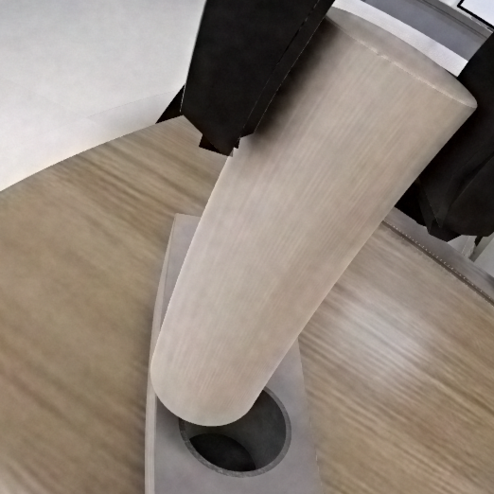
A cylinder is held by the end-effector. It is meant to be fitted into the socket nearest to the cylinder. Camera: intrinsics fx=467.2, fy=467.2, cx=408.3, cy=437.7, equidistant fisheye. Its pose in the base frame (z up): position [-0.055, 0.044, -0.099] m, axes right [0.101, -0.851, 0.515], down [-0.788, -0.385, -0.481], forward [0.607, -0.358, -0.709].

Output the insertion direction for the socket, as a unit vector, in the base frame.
[0.00, 0.00, -1.00]
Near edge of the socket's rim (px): [222, 468]
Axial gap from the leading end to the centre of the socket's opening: 13.0 mm
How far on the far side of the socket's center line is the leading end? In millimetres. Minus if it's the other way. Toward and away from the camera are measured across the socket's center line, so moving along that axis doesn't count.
1.0
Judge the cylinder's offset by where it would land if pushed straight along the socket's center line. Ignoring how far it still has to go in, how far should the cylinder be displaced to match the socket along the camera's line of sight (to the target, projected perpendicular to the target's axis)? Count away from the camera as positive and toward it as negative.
-1.0 mm
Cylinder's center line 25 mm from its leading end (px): [234, 314]
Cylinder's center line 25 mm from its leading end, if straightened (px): [226, 312]
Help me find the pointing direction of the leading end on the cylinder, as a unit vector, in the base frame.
[-0.02, 0.08, -1.00]
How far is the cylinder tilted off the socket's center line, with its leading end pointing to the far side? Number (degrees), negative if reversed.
-1
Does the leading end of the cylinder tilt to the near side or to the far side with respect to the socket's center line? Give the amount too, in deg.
1° to the near side
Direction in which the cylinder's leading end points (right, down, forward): [-0.58, 0.46, 0.67]
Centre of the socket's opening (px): [236, 422]
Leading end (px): [204, 377]
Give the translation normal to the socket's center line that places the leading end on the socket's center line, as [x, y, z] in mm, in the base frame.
[-0.3, -12.8, 0.0]
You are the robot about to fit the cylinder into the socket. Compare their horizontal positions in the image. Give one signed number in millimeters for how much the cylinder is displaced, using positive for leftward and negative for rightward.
+12.7 mm
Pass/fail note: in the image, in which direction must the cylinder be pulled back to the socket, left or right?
Right
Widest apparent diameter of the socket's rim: 105 px
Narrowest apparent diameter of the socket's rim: 89 px
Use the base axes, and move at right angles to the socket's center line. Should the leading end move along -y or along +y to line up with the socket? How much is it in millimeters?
12.8 mm -y
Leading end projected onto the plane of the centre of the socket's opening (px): [196, 404]
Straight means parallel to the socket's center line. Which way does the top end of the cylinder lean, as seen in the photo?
Right
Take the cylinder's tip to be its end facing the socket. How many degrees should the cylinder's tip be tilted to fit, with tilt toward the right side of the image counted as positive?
4°
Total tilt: 5°
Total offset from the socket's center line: 12.8 mm
